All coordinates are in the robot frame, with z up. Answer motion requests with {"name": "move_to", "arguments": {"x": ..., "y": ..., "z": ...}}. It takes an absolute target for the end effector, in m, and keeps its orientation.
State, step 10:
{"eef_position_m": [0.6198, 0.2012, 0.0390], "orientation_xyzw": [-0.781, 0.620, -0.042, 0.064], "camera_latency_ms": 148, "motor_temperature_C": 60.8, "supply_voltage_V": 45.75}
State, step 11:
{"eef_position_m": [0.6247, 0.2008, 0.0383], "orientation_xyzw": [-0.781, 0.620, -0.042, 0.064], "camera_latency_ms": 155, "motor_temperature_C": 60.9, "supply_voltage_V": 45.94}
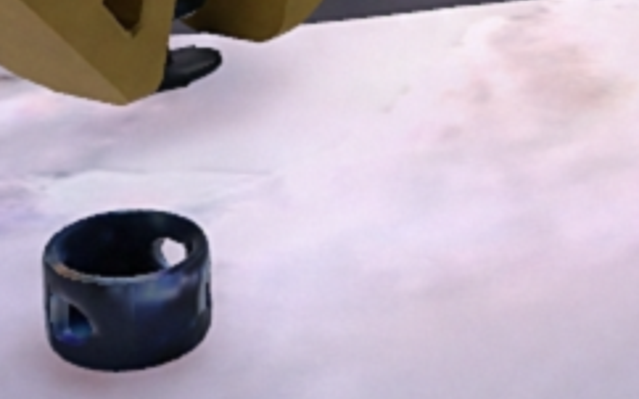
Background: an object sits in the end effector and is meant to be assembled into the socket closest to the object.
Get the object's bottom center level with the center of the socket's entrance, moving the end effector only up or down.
{"name": "move_to", "arguments": {"x": 0.6247, "y": 0.2008, "z": 0.0164}}
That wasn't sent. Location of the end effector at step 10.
[0.6198, 0.2012, 0.0390]
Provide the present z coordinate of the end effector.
0.0383 m
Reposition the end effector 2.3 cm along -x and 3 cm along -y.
{"name": "move_to", "arguments": {"x": 0.6017, "y": 0.1708, "z": 0.0383}}
